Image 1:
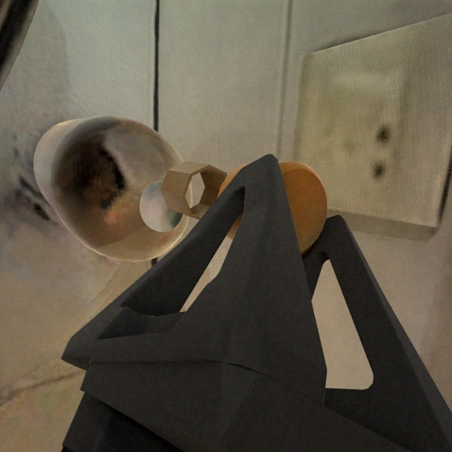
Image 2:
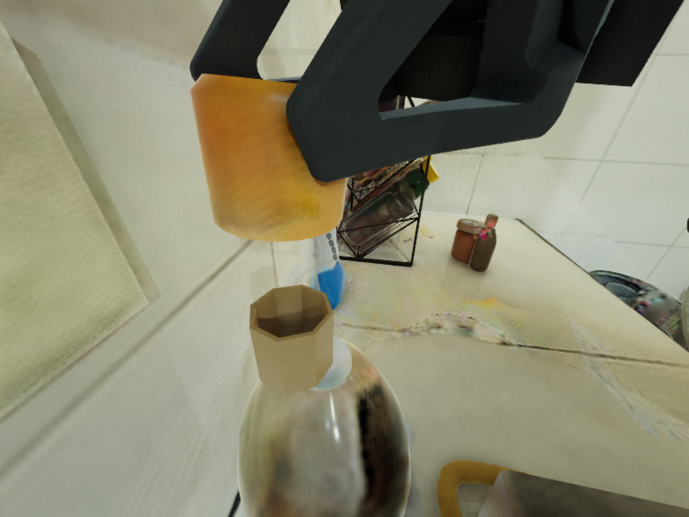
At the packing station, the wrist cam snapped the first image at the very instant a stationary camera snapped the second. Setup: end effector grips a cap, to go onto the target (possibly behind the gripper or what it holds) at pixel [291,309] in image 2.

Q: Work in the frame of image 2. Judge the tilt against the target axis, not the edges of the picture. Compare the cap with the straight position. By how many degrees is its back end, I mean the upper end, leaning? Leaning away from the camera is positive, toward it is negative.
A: -4°
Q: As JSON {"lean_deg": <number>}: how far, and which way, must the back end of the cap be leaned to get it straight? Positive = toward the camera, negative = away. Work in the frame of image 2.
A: {"lean_deg": -4}
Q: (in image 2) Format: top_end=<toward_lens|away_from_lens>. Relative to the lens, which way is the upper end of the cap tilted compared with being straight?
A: top_end=toward_lens
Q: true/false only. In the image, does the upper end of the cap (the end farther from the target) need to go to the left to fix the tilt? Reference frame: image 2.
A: true
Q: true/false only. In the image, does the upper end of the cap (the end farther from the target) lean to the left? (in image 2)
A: false
